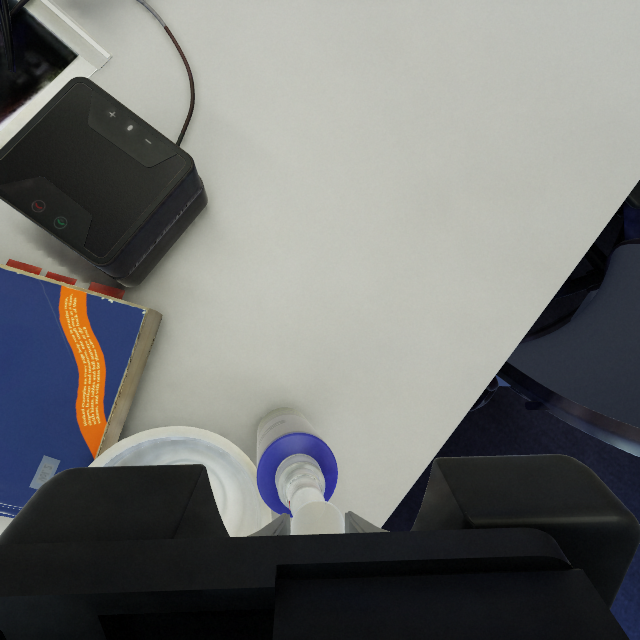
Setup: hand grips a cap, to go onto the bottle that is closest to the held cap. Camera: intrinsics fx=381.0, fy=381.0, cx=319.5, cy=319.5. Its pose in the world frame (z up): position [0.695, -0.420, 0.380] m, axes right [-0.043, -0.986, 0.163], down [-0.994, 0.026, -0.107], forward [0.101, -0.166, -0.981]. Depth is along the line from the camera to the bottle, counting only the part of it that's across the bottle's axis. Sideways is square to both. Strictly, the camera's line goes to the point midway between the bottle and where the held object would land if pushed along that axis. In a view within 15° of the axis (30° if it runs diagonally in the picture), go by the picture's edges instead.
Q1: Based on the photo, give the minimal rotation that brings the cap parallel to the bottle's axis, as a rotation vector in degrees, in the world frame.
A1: [9, 7, 0]

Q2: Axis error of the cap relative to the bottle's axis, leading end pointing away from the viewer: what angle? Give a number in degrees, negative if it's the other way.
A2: -4

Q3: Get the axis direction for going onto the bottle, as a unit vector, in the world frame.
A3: [0.00, 0.00, -1.00]

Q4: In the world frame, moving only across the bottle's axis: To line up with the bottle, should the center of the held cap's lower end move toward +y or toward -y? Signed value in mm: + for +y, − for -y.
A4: 0.3

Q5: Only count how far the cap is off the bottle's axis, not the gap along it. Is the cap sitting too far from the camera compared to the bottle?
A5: No

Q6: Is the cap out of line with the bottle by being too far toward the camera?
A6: Yes

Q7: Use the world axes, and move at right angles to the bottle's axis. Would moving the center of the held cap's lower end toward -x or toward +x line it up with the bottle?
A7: -x

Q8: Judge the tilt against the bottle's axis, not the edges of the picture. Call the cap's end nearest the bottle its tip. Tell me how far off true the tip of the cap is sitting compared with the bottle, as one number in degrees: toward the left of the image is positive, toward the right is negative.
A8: -10°

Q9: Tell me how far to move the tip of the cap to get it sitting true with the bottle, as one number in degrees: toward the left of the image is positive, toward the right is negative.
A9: 10°

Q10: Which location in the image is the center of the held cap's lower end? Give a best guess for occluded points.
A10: [317, 526]

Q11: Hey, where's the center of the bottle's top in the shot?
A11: [308, 505]

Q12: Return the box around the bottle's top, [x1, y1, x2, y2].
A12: [290, 487, 325, 524]

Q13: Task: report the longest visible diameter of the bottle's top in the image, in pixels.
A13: 38 px

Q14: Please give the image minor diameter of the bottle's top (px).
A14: 35 px

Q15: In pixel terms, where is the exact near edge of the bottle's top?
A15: [301, 488]

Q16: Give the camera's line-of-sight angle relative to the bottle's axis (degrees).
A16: 21°

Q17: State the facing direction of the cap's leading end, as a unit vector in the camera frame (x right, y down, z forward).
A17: [-0.02, -0.02, 1.00]

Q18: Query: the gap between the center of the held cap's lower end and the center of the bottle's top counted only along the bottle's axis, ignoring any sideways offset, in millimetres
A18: 28.9 mm

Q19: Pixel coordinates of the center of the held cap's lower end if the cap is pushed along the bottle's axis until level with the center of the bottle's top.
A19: [308, 501]

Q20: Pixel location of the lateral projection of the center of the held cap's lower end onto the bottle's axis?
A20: [317, 531]
